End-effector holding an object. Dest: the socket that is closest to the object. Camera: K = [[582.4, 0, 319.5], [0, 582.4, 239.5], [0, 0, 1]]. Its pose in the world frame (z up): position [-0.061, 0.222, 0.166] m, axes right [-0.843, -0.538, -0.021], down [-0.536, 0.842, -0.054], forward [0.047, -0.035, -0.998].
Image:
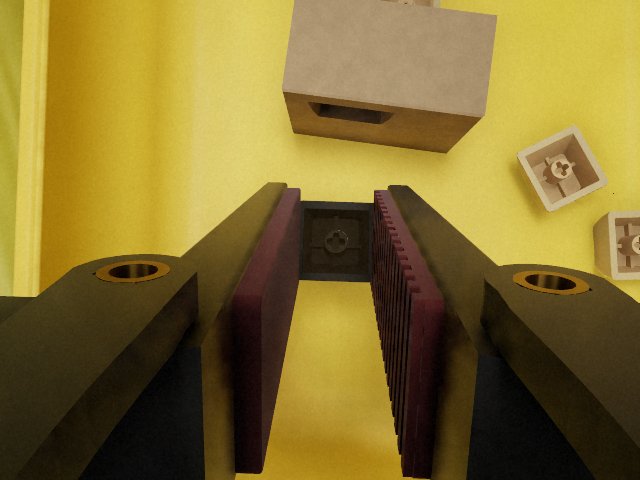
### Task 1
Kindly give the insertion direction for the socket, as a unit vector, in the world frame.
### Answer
[0.42, -0.91, 0.00]

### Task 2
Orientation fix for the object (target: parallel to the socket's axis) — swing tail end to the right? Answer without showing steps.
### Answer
no

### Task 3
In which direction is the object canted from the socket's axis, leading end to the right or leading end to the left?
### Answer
left

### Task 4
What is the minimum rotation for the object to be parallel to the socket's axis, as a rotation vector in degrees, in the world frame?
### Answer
[-10, -4, -6]

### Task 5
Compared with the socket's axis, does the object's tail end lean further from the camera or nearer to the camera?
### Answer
nearer

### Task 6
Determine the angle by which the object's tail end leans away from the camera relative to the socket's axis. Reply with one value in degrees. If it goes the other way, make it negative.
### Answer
-11
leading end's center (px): x=336, y=206
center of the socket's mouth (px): x=350, y=114
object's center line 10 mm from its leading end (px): x=335, y=248
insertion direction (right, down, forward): [0.14, -0.99, 0.05]
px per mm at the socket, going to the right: 4.3
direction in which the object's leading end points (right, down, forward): [0.03, -0.97, 0.24]
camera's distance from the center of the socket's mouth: 13.9 cm
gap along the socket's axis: 22 mm
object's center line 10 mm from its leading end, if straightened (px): x=330, y=249
